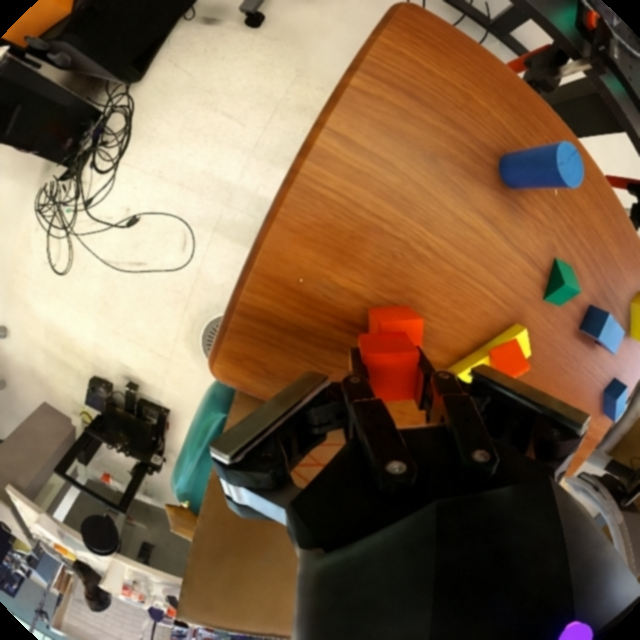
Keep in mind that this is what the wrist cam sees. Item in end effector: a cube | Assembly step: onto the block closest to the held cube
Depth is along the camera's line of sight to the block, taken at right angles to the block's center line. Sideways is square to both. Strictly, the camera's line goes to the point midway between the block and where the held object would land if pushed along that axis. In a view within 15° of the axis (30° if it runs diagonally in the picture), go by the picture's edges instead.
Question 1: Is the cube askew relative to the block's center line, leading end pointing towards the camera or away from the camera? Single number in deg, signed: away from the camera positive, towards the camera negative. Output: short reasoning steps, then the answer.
If it were straight, the cube would be seen about 31° from end-on
It's seen about 26° from end-on
Its back end leans 31 - 26 = 5° towards the camera, so its leading end points away from the camera
=> 5

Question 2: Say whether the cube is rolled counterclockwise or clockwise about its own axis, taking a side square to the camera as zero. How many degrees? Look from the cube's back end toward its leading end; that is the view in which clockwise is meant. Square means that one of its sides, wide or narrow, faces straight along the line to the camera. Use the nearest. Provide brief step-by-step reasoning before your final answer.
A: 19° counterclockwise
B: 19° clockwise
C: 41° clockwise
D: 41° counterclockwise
Across its leading end, its midline runs from (358, 355) to (405, 353)
Square to the camera, that would run from (359, 363) to (404, 346)
So it's rolled about 19° clockwise
=> B

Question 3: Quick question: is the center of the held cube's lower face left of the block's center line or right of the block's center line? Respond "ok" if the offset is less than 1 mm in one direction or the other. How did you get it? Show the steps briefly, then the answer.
Leading end at (382, 354), block at (401, 343)
Gap along the axis ≈ 3.0 mm
Pushed straight on, it lands at (380, 352)
Its miss has a component of 22.3 px left
Scale that way ≈ 1.62 px/mm
Offset = 22.3 / 1.62 = 13.8 mm
=> left

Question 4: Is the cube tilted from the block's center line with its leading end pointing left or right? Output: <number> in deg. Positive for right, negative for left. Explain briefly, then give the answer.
Leading end at (382, 354)
30 mm back along its center line: (390, 378)
If it were straight, that would be at (396, 379)
The difference has a component of 4.4 px left
At about 1.93 px/mm, that's 4.4 / 1.93 = 2.3 mm
Its back end leans asin(2.3 / 30) = 4° that way, so its leading end points right
=> 4

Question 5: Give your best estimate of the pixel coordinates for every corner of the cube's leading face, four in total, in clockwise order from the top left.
(357, 333), (406, 331), (404, 373), (358, 376)

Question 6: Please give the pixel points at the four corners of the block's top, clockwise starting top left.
(379, 322), (424, 318), (421, 361), (378, 367)

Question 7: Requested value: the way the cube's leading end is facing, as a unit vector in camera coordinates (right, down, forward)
[0.04, -0.30, 0.95]

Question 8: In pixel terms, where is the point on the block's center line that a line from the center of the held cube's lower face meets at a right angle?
(403, 345)
